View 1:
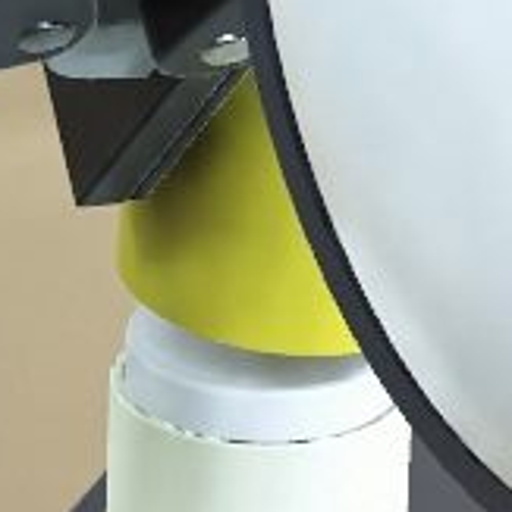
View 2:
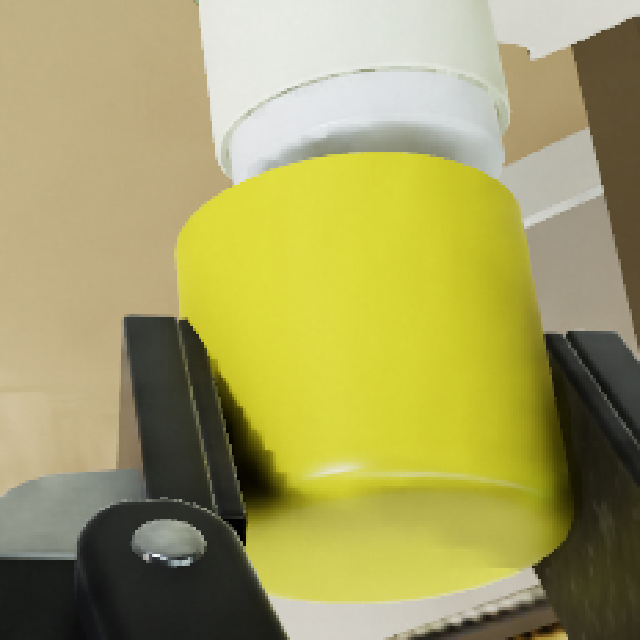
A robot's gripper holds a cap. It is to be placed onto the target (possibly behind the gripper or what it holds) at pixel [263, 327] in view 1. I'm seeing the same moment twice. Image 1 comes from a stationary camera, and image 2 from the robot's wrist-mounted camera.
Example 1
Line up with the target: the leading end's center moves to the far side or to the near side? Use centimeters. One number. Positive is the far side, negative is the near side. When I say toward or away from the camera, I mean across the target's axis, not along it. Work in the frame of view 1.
-0.19

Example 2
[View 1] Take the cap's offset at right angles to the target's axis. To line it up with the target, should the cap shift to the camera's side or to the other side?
the camera's side

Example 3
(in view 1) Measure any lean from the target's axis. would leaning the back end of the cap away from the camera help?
yes

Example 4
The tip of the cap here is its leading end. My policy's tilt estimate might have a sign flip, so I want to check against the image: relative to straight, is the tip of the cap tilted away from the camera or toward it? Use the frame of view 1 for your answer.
The tip is tilted away from the camera.

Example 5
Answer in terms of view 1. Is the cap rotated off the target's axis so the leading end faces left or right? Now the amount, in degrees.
3° left

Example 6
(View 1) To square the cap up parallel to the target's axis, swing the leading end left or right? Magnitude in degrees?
3° right
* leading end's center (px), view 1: x=288, y=270
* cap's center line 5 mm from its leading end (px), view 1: x=293, y=222
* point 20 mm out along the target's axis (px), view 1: x=270, y=127
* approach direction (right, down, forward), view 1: [-0.05, 0.90, 0.43]
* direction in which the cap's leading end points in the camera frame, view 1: [-0.11, 0.88, 0.47]
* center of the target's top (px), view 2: x=369, y=188
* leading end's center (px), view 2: x=346, y=241
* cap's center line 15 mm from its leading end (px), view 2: x=366, y=391
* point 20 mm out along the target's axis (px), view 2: x=402, y=392
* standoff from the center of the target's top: 0.49 cm
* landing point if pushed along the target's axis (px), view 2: x=339, y=193
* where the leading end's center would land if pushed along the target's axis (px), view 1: x=286, y=318

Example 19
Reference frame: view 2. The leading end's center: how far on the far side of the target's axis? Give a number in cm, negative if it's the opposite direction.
0.02

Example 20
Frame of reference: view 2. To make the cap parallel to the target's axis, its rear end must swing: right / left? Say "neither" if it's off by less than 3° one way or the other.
neither

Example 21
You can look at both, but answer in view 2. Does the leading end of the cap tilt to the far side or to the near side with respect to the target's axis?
far side

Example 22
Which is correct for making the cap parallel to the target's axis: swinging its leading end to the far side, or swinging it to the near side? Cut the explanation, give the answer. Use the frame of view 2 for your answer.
near side
